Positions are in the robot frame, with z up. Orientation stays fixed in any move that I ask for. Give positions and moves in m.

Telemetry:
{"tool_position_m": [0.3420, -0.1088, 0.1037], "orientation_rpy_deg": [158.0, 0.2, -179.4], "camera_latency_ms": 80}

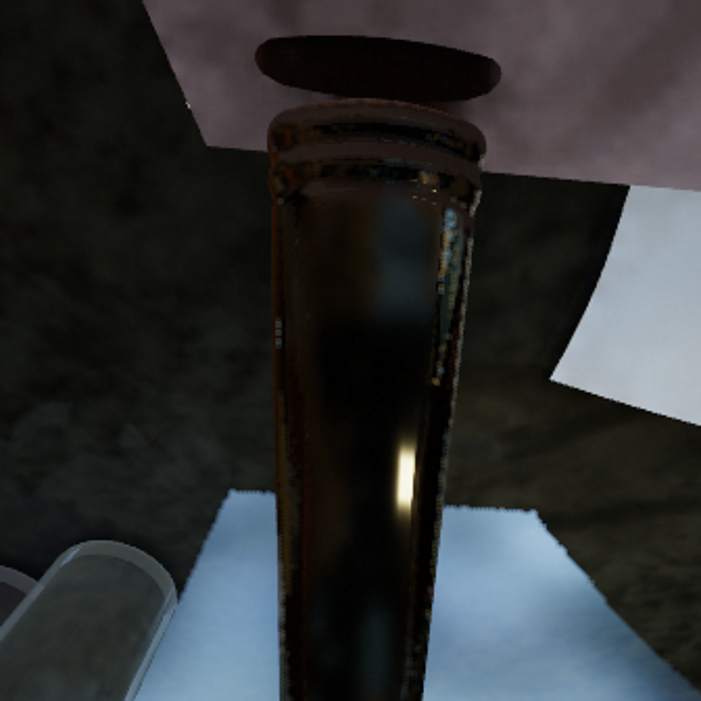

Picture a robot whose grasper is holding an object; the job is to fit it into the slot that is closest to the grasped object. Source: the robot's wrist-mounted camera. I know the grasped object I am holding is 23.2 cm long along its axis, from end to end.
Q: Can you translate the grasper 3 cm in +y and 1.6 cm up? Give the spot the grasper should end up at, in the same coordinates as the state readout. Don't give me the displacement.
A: [0.3420, -0.0788, 0.1197]
